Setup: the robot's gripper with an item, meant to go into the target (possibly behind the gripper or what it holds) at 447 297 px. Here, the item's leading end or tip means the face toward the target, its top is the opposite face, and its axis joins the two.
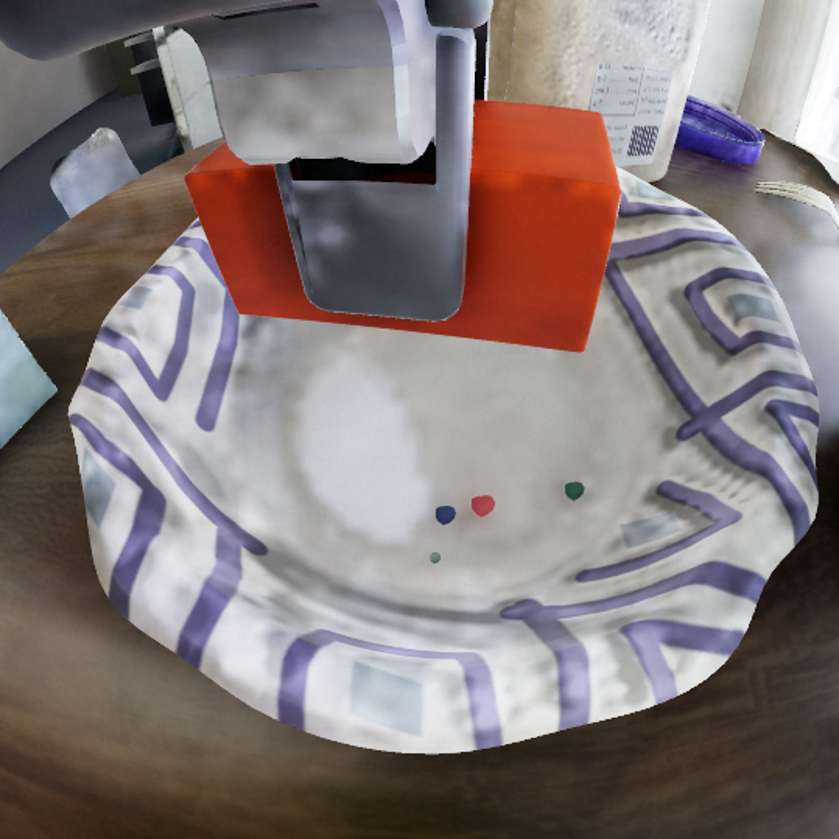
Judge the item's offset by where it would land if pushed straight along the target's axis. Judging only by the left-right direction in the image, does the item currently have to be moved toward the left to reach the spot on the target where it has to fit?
No

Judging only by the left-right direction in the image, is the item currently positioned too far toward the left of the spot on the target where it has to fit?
Yes

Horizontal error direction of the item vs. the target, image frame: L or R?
L

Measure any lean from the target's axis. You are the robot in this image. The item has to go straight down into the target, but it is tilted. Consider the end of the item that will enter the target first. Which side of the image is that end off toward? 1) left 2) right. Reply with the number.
2

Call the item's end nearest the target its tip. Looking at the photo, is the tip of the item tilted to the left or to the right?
To the right.
